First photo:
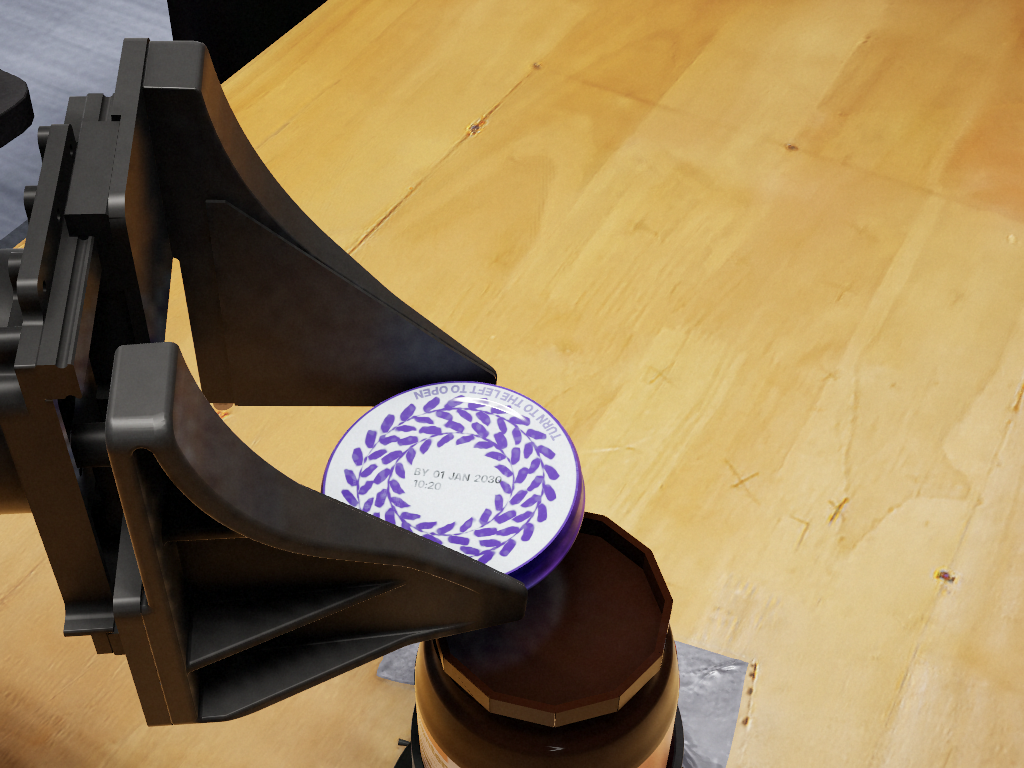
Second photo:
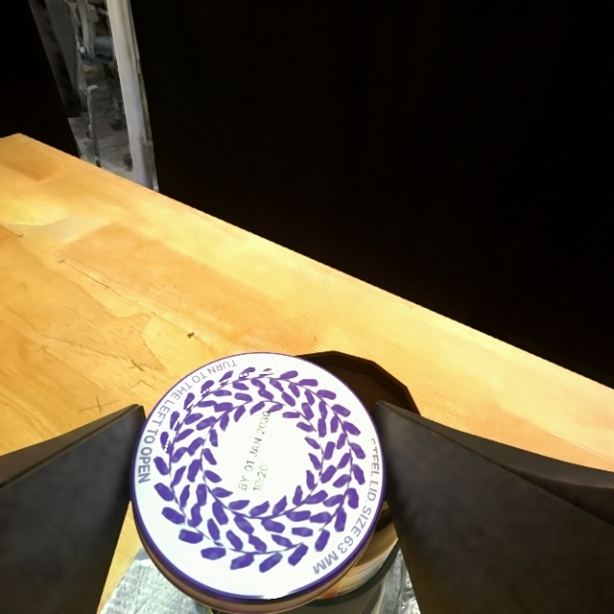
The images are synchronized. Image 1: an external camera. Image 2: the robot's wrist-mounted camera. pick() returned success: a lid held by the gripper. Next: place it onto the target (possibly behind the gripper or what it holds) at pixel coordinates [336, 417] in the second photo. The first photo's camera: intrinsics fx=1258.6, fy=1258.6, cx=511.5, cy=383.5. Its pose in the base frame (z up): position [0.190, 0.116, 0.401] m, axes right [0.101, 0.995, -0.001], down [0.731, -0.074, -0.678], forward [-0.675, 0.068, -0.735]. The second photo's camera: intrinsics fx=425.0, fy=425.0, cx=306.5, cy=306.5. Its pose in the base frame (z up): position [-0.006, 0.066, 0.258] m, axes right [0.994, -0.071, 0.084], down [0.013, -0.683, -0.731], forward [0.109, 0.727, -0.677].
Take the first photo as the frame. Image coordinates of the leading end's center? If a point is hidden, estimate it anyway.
(453,499)
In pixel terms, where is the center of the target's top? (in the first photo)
(551,600)
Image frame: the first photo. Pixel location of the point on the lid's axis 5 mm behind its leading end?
(451,488)
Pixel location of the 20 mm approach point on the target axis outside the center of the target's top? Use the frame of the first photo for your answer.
(553,554)
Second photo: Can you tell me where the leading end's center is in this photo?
(261,466)
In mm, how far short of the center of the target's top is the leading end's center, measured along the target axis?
12 mm
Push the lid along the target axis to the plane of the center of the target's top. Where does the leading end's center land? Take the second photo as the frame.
(261,484)
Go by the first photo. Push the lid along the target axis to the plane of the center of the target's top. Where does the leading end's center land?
(455,526)
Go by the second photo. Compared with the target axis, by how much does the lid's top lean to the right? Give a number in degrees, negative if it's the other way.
2
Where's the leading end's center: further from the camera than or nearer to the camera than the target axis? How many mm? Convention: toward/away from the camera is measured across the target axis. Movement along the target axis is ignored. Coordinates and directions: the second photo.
Nearer, 27 mm
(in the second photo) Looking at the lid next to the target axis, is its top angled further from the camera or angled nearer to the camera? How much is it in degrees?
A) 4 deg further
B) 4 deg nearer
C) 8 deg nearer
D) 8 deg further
B
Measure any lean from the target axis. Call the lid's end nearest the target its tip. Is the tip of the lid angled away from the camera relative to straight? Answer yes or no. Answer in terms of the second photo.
yes
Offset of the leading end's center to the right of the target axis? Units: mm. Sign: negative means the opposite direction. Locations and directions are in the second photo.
-20
